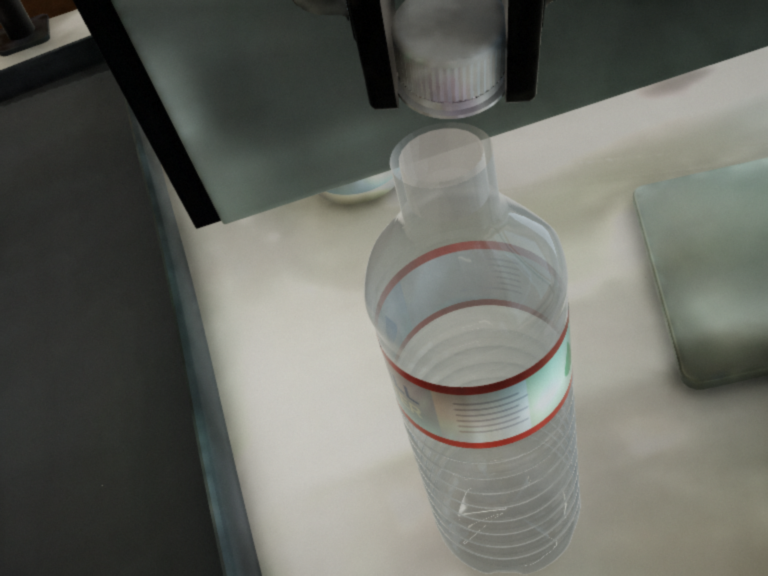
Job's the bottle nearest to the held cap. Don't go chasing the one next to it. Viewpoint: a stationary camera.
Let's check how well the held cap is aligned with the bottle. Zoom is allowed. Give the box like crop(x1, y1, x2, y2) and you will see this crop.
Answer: crop(320, 0, 670, 350)
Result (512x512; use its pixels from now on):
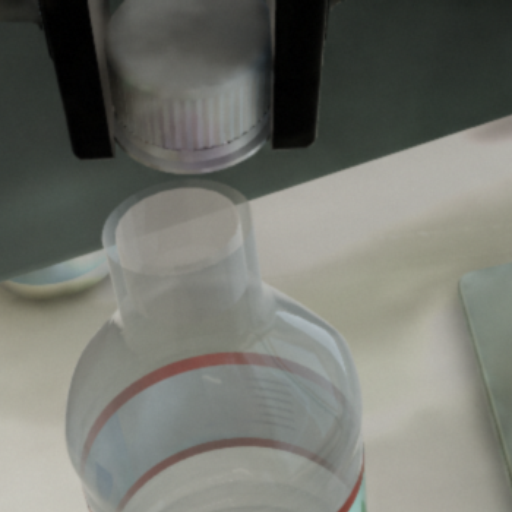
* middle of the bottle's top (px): (176, 225)
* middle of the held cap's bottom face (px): (193, 110)
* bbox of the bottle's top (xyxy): [115, 187, 239, 266]
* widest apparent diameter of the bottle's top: 126 px
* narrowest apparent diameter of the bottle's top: 77 px
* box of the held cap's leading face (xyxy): [107, 49, 280, 175]
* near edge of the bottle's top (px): (183, 265)
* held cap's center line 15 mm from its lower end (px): (189, 36)
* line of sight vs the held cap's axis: 45°
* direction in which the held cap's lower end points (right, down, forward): [0.11, 0.51, 0.85]
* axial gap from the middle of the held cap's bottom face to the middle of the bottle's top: 25 mm
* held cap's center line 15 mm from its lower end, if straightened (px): (179, 24)
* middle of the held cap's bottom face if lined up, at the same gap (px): (153, 102)
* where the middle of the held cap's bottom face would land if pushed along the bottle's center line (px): (214, 235)
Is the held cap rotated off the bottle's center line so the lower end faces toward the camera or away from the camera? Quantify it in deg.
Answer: away, 13°
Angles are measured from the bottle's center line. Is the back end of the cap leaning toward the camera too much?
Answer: Yes
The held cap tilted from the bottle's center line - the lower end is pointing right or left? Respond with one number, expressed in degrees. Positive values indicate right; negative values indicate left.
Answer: -4
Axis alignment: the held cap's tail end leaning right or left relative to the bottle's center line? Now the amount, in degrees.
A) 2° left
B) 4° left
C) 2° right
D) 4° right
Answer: D
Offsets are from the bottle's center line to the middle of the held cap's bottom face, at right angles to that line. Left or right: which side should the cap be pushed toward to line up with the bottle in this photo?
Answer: left
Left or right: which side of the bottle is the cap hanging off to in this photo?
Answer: right
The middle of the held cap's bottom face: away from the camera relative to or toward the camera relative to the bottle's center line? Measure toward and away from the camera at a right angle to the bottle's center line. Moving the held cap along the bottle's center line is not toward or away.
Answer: toward
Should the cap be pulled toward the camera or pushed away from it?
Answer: pushed
